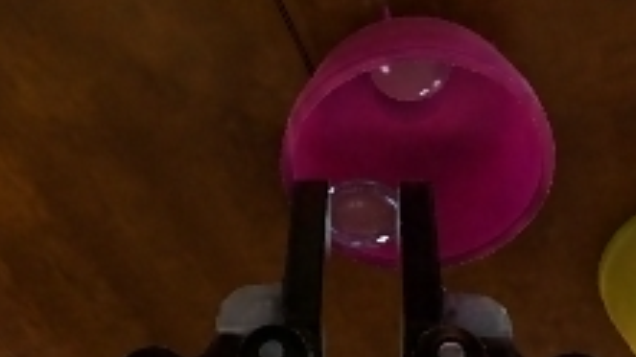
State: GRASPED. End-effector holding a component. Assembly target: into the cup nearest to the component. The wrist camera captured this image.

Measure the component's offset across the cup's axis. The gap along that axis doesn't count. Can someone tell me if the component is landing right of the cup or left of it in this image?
It's landing left of it.
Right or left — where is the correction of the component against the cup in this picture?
Right
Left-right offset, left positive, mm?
12 mm
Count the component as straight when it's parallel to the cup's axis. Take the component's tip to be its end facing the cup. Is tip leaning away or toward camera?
toward
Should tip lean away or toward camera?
away
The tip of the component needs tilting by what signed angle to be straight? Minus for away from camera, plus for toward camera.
-5.3°
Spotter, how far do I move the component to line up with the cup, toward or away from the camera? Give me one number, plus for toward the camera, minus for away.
+7 mm
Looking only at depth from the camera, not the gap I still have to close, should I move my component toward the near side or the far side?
Toward the near side.
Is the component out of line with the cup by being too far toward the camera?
No
